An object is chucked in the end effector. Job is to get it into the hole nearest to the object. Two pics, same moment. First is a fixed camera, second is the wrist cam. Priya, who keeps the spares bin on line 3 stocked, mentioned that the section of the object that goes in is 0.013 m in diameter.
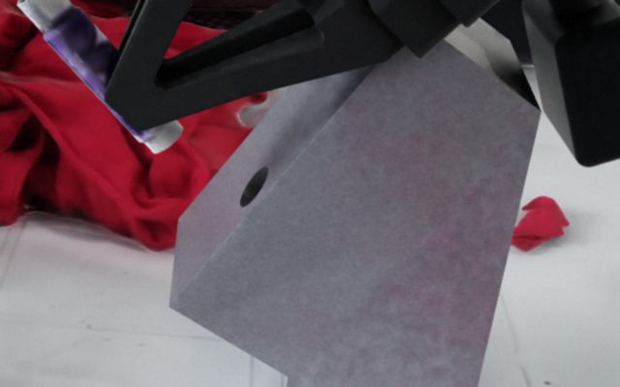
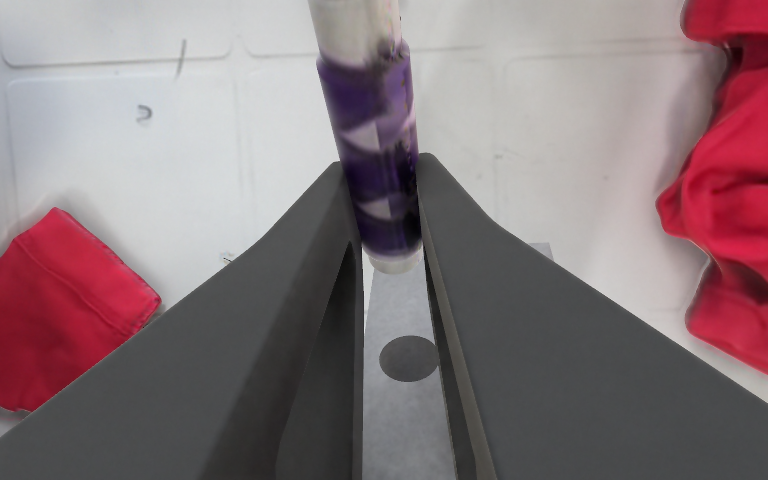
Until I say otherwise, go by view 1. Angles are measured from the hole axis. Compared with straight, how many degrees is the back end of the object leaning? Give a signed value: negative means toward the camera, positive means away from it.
-7°
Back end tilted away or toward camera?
toward
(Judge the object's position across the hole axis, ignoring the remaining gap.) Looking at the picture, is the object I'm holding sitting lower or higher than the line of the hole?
lower
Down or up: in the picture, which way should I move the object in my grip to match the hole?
up
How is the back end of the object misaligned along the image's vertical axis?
Tilted up
